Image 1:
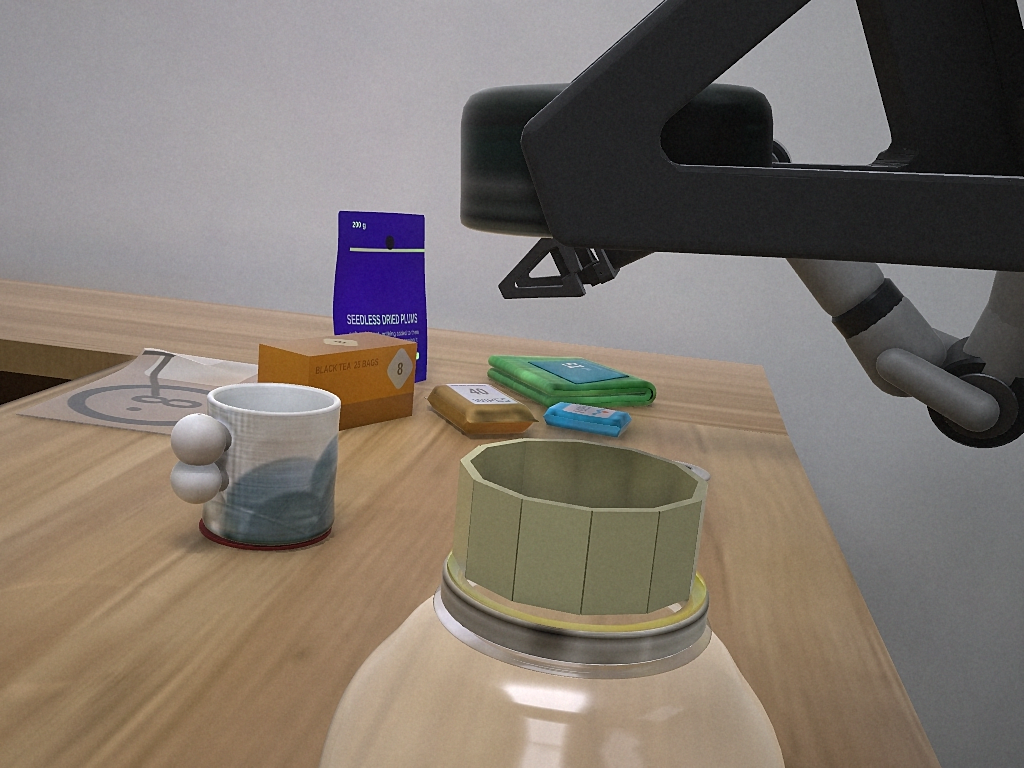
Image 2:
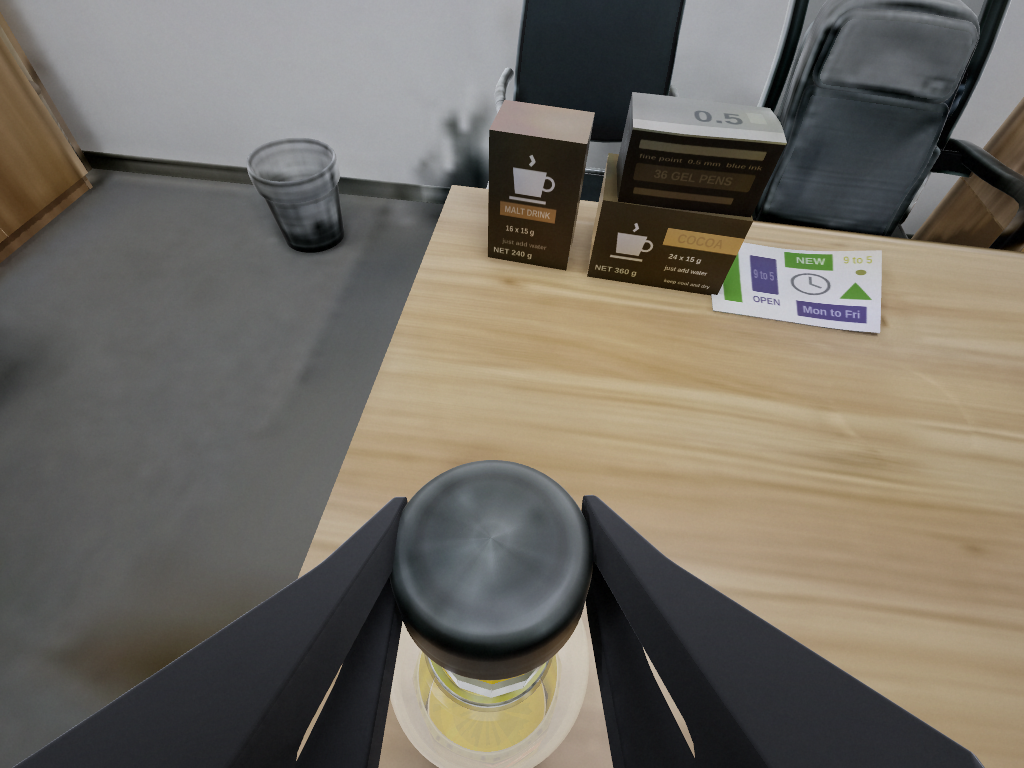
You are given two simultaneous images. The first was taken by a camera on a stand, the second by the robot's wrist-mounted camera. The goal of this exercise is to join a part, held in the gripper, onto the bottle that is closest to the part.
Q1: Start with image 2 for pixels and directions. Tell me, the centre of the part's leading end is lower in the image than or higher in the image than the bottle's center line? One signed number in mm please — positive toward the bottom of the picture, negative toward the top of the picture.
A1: +0.1

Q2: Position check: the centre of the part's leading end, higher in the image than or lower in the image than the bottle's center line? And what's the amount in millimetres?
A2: 0.1 mm lower

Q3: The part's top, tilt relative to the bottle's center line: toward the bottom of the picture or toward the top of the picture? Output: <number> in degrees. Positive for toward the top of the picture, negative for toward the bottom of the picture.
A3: +5

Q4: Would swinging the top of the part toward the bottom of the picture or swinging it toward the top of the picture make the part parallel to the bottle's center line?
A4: down

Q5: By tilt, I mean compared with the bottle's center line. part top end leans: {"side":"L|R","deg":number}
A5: {"side":"L","deg":2}

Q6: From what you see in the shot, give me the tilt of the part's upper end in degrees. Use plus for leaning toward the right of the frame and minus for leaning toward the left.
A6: -2°

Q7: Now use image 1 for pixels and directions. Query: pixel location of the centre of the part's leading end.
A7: (612, 224)

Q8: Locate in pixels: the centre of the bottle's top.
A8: (584, 471)

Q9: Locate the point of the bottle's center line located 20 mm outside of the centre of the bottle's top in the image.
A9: (599, 335)

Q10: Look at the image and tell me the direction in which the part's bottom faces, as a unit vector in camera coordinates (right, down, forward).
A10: [0.00, 0.97, 0.23]

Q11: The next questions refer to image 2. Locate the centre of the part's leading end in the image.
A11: (492, 575)

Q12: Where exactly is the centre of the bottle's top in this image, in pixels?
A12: (493, 615)

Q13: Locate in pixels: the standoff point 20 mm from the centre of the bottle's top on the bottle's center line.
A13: (494, 595)

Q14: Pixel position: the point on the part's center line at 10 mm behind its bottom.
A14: (491, 556)

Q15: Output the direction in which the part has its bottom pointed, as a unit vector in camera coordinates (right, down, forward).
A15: [-0.02, 0.69, 0.73]

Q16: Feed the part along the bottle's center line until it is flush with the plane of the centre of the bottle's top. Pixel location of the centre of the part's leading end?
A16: (490, 616)

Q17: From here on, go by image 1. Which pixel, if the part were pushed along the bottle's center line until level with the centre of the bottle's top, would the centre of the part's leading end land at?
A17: (585, 473)

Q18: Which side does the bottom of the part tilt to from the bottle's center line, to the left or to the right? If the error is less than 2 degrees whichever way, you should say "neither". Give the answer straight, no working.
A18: right

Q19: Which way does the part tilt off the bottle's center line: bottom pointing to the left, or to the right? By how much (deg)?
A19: 5 degrees right

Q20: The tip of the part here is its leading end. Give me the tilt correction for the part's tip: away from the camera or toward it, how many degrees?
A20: Toward the camera, 2°

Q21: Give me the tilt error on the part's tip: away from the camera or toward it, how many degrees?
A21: Away from the camera, 2°
